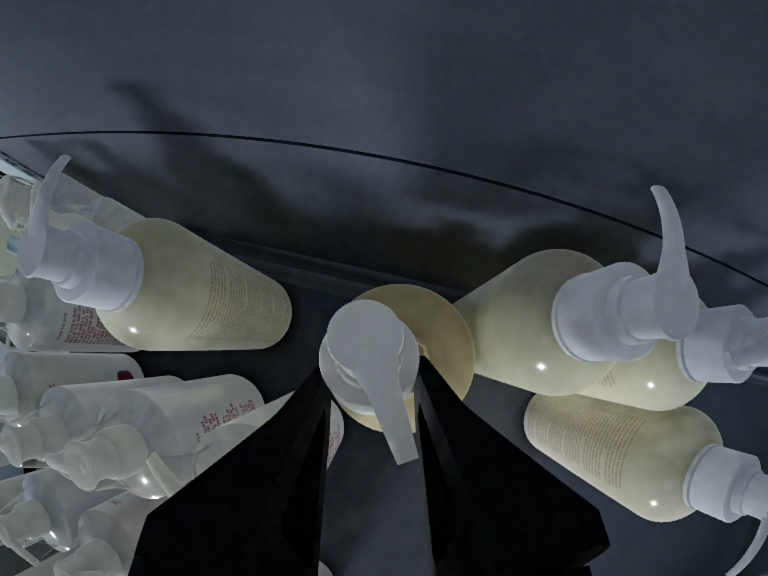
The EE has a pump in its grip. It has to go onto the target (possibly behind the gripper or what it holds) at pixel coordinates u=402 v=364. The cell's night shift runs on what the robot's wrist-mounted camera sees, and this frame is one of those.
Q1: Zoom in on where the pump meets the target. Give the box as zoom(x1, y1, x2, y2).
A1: zoom(250, 290, 470, 510)
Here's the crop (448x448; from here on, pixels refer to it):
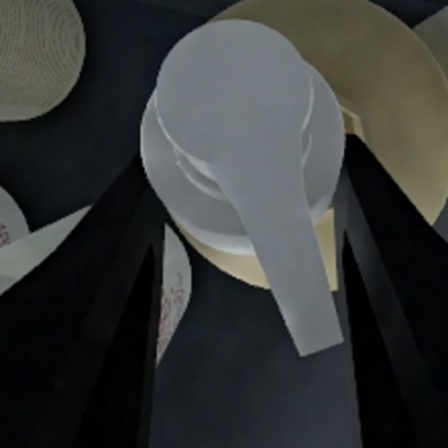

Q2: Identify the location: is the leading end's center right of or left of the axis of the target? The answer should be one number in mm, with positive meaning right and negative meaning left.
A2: -11

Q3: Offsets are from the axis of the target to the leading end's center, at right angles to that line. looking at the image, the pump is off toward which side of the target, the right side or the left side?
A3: the left side

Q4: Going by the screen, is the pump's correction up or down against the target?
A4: The correction is up on the screen.

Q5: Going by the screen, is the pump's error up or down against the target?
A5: The error is down on the screen.

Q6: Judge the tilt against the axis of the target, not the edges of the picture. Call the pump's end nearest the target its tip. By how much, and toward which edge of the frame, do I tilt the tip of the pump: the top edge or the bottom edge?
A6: 17° toward the top edge

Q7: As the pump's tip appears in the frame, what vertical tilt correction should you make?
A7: Tip tilted up
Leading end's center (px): (248, 166)
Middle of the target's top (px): (311, 150)
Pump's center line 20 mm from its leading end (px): (241, 135)
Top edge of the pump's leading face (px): (249, 82)
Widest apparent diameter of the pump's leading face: 178 px
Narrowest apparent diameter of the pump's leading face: 171 px
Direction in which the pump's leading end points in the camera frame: [0.01, 0.44, 0.90]
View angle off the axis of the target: 4 degrees

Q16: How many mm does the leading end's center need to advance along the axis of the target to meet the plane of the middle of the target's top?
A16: Hard to tell when looking along the axis: probably 7 to 22 mm. A look from the side would help.
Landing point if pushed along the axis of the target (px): (251, 160)
